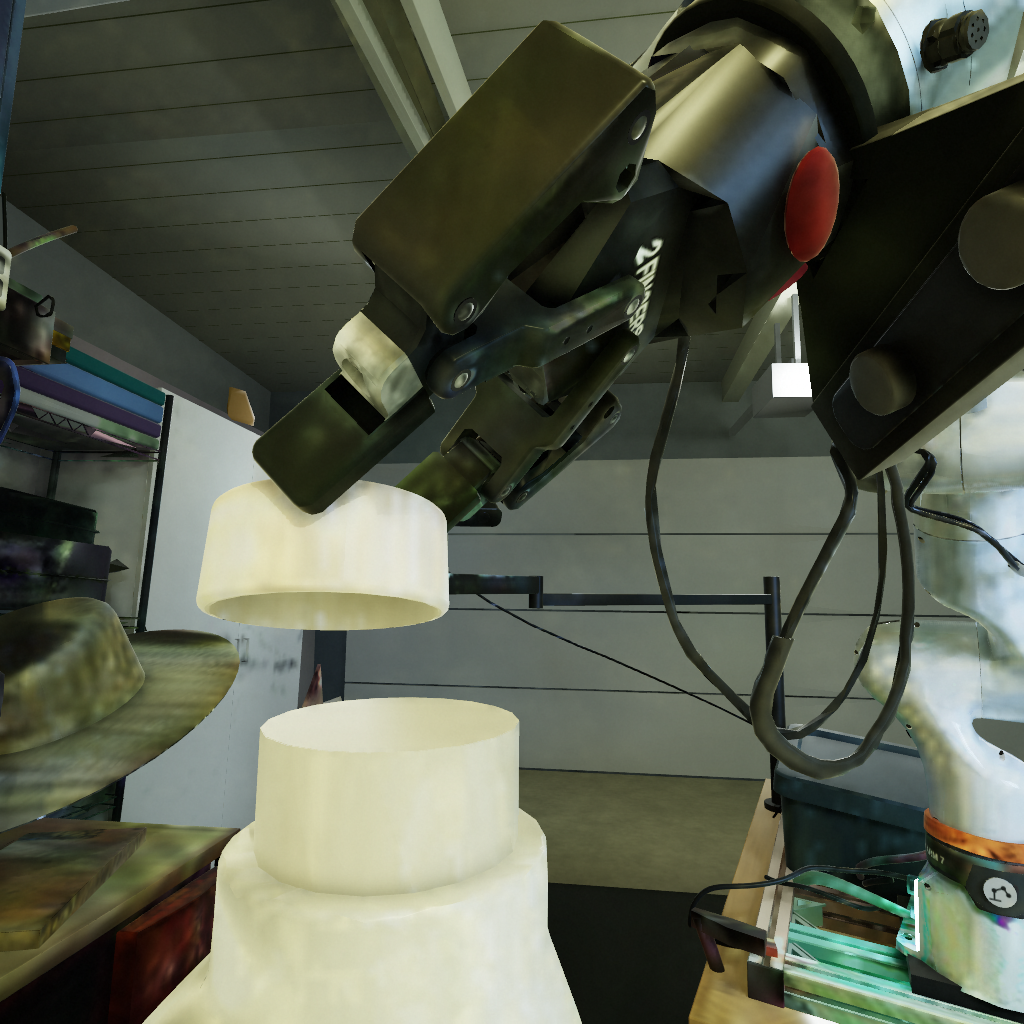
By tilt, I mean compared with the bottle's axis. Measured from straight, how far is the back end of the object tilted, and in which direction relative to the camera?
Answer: 12°, away from the camera

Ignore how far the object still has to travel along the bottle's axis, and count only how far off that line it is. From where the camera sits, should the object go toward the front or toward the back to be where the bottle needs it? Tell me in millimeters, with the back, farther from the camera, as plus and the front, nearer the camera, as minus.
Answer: -24.0 mm

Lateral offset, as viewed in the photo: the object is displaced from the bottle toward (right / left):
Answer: Left
